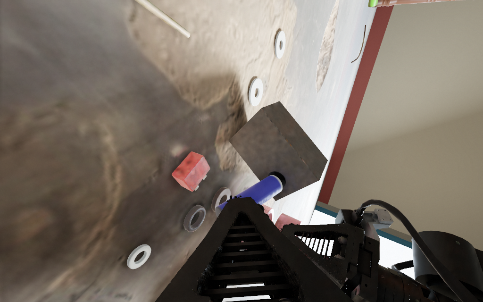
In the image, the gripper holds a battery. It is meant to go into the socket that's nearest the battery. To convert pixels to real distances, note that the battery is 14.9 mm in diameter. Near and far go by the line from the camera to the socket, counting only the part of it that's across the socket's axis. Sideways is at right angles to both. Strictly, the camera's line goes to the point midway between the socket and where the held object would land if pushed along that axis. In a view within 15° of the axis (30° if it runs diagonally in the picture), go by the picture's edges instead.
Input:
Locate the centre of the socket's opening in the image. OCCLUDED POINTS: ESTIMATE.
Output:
(276, 180)
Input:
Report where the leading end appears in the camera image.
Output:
(276, 182)
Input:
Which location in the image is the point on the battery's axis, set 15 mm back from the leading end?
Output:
(263, 191)
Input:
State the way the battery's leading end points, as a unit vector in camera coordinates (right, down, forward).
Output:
[0.77, -0.33, 0.55]
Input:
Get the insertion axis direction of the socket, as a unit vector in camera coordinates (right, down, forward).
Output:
[0.53, -0.35, 0.77]
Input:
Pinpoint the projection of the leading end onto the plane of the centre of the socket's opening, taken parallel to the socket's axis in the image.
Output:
(277, 181)
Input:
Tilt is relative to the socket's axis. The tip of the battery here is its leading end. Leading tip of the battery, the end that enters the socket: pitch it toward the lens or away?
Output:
Away
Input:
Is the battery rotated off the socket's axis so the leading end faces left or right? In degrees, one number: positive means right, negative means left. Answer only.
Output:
15
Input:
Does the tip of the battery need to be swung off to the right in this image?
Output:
No.
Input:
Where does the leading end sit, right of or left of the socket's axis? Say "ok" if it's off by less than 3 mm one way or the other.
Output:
ok
